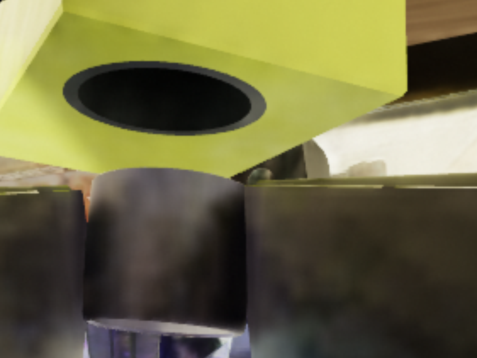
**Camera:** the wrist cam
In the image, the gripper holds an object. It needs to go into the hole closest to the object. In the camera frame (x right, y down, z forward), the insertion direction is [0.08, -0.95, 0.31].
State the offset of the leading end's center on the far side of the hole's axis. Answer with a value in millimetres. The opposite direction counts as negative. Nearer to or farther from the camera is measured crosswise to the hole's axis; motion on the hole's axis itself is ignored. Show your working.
Leading end at (172, 190), hole at (164, 102)
Gap along the axis ≈ 8.3 mm
Pushed straight in, it lands at (178, 120)
Its miss has a component of 15.9 px away from the camera
Scale that way ≈ 3.1 px/mm
Offset = 15.9 / 3.1 = 5.1 mm
Final answer: 5.1
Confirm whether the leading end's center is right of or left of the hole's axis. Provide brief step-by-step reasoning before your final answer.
Leading end at (172, 190), hole at (164, 102)
Gap along the axis ≈ 8.3 mm
Pushed straight in, it lands at (178, 120)
Its miss has a component of 15.3 px right
Scale that way ≈ 9.0 px/mm
Offset = 15.3 / 9.0 = 1.7 mm
Final answer: right
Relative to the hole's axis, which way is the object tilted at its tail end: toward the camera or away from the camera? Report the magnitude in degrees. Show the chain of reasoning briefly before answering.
If it were straight, the object would be seen about 76° from end-on
It's seen about 75° from end-on
Its tail end leans 76 - 75 = 1° toward the camera, so its leading end points away from the camera
Final answer: toward, 1°
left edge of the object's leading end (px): (91, 183)
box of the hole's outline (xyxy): [77, 67, 251, 131]
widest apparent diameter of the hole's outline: 174 px
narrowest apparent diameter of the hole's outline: 62 px
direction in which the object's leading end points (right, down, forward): [0.09, -0.94, 0.32]
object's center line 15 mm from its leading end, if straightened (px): (162, 329)
